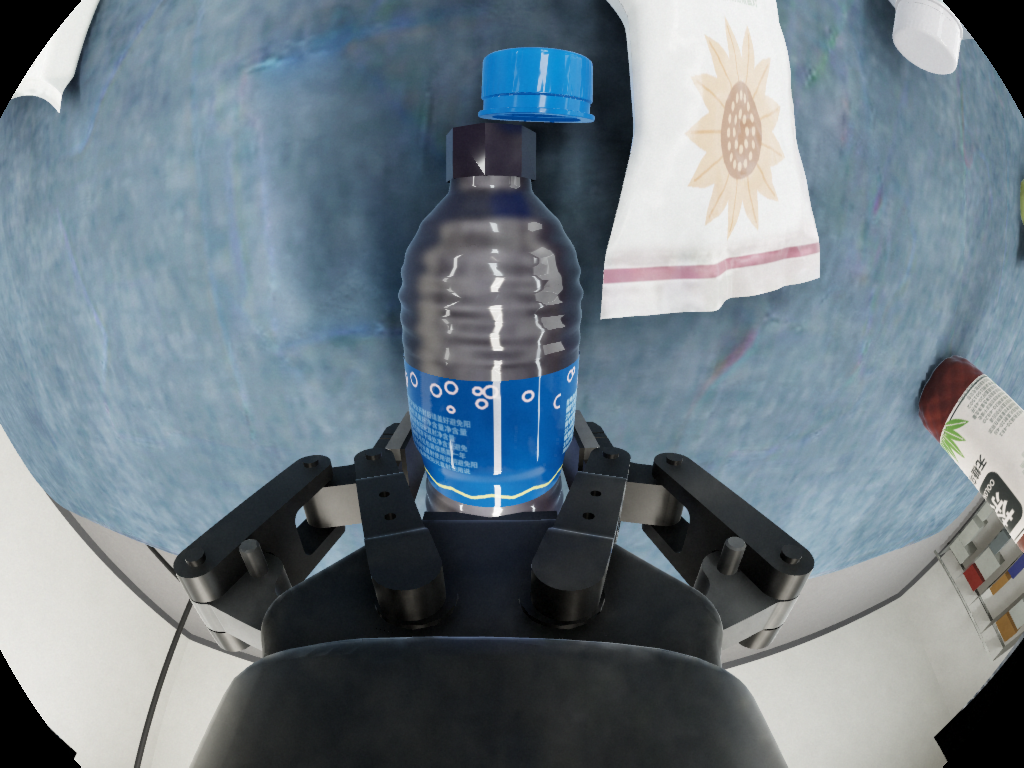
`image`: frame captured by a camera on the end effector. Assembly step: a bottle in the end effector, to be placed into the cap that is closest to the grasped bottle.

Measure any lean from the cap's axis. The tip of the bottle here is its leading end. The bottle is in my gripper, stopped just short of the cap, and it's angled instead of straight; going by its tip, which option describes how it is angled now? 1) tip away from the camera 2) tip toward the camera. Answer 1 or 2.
1

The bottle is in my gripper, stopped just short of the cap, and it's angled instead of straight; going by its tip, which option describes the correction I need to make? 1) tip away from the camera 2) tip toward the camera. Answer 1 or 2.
2

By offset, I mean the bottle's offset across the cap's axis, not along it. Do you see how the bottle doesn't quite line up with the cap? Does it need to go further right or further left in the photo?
It needs to go further right.

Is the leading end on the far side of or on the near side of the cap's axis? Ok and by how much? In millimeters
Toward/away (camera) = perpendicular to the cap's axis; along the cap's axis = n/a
Hard to tell from this view: somewhere between 3 mm to the near side and 10 mm to the far side. I'd look again from closer, or from another side.

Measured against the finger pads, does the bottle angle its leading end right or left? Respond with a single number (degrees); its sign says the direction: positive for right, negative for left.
-0.2

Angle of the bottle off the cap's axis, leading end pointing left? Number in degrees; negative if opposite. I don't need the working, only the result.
0.8

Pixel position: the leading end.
(490, 133)

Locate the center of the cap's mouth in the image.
(536, 117)

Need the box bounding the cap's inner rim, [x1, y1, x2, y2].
[492, 113, 581, 121]

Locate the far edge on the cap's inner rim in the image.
(534, 120)

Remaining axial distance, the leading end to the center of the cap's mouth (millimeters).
5 mm

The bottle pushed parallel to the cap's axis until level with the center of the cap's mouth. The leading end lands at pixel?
(490, 117)
